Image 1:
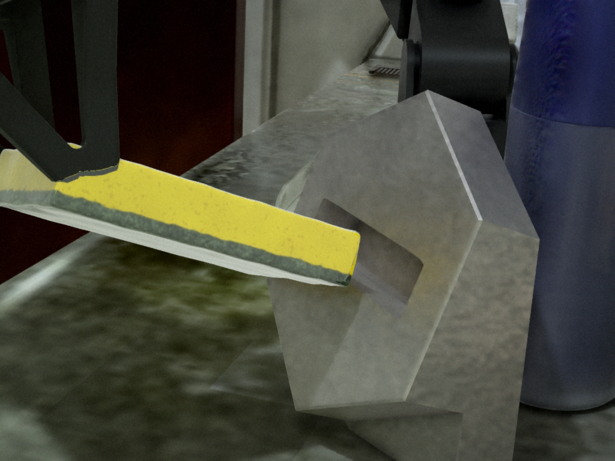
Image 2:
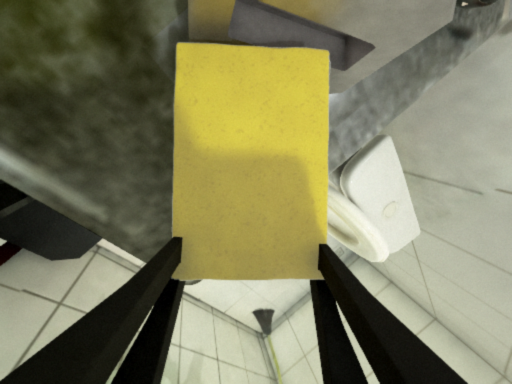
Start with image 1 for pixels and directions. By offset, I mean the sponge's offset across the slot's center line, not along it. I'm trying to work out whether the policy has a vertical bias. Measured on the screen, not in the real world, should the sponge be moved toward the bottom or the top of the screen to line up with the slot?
Top
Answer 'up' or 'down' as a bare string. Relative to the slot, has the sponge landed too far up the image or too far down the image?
down
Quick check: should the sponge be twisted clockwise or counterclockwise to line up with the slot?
clockwise
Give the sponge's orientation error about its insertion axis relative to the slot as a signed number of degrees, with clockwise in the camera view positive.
-17°
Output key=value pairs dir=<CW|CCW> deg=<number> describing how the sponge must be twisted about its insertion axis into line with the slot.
dir=CW deg=17
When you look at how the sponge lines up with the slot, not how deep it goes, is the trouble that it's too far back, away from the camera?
Yes
